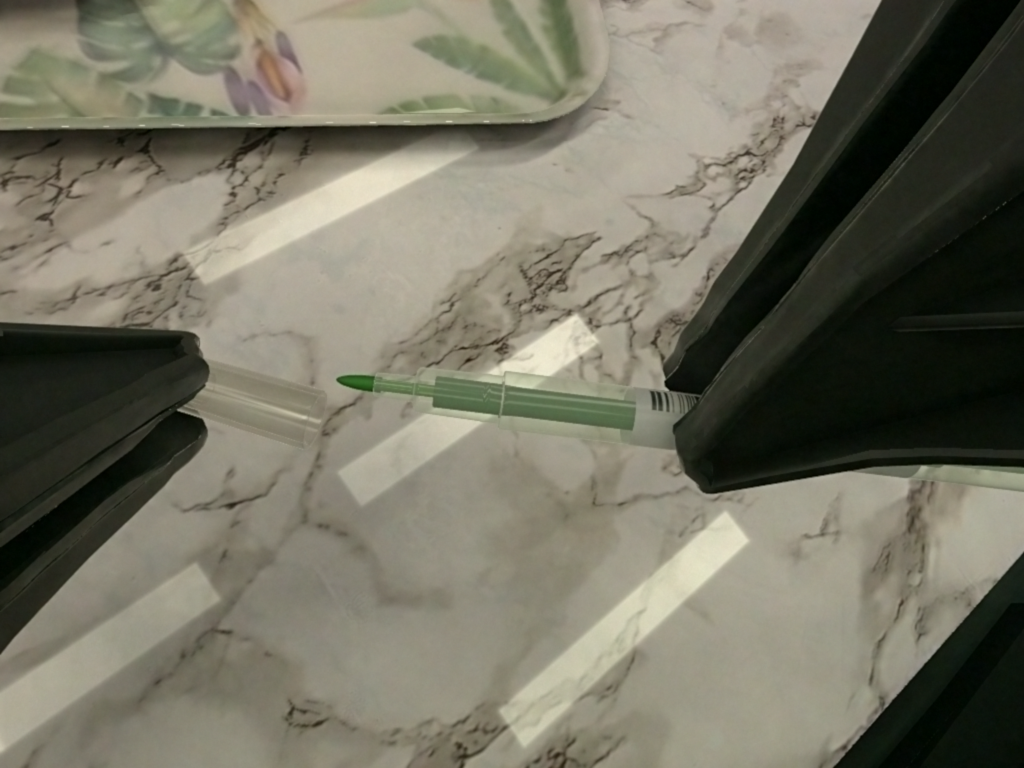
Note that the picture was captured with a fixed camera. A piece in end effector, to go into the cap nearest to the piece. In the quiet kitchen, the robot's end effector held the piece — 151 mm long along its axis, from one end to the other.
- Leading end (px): [335, 379]
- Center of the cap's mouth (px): [315, 420]
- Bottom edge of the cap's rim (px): [307, 444]
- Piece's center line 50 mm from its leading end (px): [637, 416]
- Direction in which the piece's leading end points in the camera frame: [-0.99, -0.12, -0.08]
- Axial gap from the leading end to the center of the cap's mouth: 2.4 mm
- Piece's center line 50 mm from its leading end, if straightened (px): [631, 466]
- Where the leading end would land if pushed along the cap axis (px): [321, 375]
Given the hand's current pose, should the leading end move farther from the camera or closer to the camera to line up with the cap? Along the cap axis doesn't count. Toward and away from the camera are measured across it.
Farther
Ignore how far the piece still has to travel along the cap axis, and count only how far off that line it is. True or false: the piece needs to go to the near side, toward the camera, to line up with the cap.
False
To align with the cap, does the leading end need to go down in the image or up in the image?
Down
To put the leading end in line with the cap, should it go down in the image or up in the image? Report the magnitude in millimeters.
Down, 7.4 mm
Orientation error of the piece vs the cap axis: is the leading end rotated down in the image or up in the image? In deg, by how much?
Down, 10 degrees
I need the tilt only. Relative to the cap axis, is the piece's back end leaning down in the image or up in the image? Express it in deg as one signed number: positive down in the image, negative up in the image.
-10
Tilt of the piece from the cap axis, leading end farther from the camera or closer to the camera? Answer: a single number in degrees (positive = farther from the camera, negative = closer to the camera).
-3
